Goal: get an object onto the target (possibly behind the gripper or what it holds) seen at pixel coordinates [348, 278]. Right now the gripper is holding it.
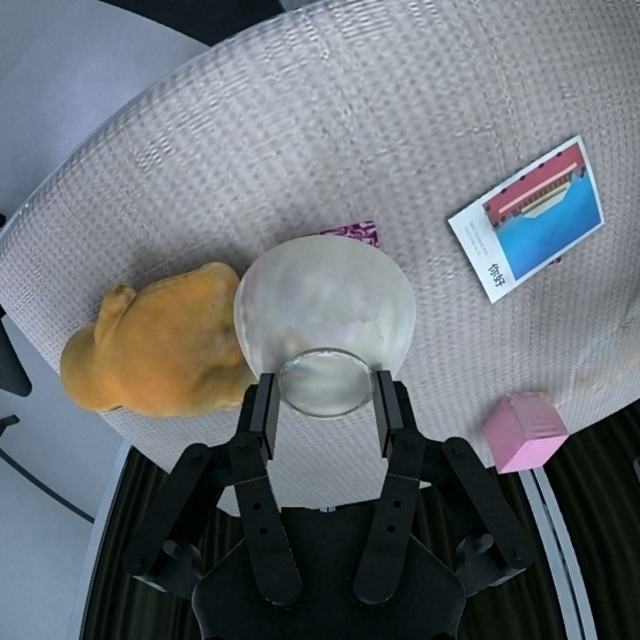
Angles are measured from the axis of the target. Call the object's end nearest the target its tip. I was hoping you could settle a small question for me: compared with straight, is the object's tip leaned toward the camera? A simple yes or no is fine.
No

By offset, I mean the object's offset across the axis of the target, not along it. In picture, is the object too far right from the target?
No

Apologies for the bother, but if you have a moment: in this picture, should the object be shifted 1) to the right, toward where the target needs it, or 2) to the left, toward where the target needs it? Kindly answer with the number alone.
1

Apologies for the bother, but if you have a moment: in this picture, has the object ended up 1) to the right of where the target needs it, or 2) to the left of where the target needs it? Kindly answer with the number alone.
2

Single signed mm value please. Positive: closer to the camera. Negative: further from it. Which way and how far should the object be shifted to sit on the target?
-5.2

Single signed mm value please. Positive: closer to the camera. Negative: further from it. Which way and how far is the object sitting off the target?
5.2

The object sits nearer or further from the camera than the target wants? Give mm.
Nearer, 5.2 mm.
